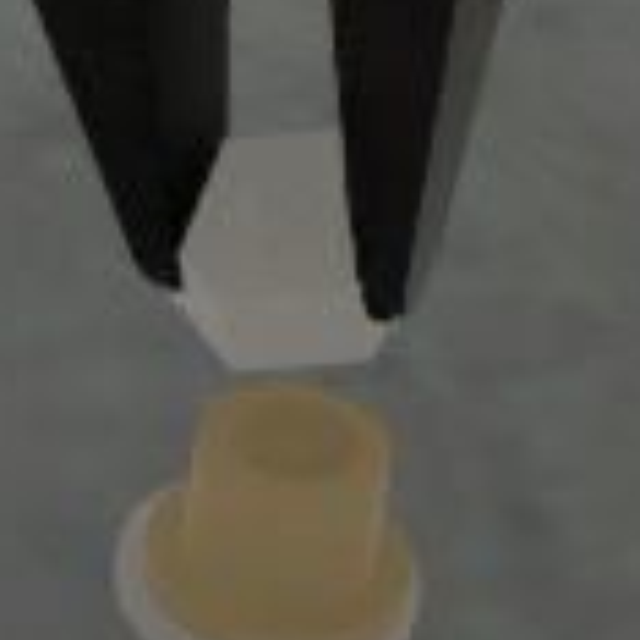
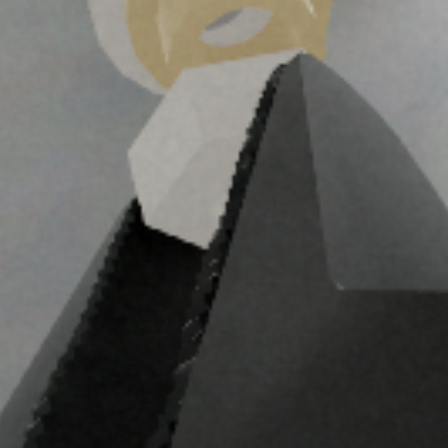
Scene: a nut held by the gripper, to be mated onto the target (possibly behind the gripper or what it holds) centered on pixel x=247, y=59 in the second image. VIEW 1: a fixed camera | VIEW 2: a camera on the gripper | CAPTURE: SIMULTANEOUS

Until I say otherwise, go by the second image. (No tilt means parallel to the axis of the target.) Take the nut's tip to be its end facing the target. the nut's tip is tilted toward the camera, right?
yes

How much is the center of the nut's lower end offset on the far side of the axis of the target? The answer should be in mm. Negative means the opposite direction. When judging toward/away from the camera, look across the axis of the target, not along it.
-0.5

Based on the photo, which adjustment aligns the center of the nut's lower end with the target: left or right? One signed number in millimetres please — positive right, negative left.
+1.6
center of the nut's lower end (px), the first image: (299, 283)
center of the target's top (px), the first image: (294, 439)
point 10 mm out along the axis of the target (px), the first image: (318, 275)
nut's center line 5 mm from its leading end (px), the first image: (286, 212)
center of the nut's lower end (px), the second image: (243, 129)
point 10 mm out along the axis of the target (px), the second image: (277, 140)
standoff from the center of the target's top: 8.5 mm
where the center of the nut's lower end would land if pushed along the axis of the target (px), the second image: (221, 61)
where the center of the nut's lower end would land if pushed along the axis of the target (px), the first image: (279, 421)

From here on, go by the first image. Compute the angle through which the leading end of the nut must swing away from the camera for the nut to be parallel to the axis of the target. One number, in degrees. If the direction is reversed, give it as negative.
-14.1
